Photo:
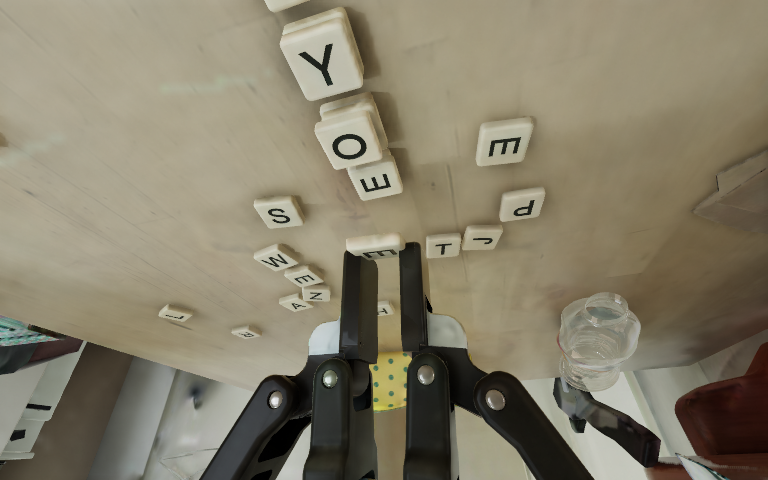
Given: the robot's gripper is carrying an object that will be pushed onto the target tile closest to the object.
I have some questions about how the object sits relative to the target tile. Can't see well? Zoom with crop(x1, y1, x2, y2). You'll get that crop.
crop(290, 140, 480, 330)
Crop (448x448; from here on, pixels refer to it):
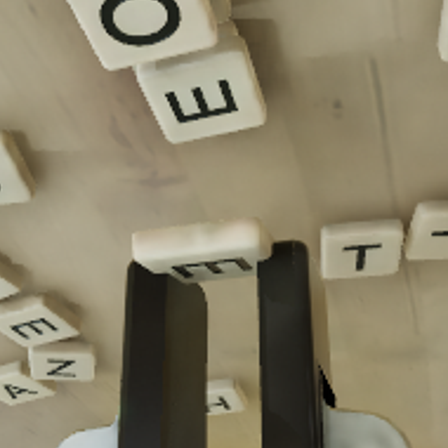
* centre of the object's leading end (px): (209, 240)
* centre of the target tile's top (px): (204, 102)
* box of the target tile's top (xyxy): [133, 49, 269, 147]
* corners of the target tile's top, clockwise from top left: (133, 75), (244, 49), (269, 126), (169, 147)
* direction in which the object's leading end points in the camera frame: [-0.06, -0.96, 0.28]
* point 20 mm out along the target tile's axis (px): (207, 192)
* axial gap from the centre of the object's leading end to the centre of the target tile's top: 29 mm
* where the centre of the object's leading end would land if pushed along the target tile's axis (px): (205, 100)
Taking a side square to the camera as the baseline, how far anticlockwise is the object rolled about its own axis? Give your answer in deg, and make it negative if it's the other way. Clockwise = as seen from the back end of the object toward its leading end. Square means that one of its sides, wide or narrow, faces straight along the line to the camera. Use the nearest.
14
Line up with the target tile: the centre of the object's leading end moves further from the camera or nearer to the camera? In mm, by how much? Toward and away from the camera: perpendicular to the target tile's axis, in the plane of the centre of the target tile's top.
0 mm
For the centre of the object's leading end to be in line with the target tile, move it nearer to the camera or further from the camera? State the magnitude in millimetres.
0 mm
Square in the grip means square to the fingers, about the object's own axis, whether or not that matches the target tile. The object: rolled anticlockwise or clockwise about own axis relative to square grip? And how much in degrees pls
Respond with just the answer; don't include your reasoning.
clockwise, 1 degree
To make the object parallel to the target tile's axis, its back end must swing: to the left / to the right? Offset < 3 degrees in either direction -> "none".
none
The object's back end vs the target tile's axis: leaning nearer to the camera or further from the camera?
further
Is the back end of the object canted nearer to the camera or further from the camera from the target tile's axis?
further
